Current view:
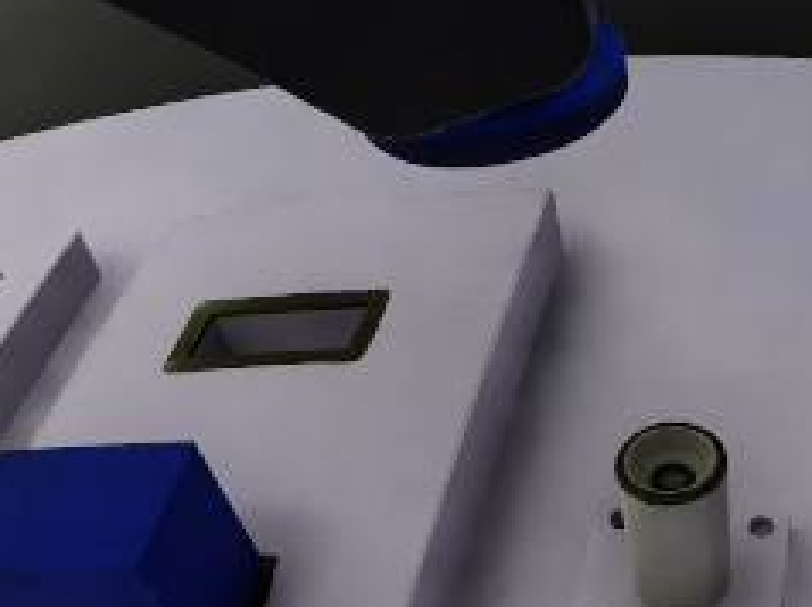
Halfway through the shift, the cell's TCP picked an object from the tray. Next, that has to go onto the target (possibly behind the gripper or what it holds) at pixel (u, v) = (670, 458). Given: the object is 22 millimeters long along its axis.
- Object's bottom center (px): (495, 103)
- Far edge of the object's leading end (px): (492, 49)
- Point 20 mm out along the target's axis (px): (647, 241)
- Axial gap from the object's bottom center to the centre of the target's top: 31.8 mm
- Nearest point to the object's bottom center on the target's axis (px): (629, 74)
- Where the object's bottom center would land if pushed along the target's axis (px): (573, 484)
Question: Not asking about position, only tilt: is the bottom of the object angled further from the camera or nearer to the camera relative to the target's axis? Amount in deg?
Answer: Further, 1°
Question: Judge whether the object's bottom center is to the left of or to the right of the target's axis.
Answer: Left
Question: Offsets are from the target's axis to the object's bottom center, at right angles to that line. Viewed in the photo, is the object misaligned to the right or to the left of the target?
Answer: Left
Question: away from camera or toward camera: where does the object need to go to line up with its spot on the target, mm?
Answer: away from camera, 1.1 mm
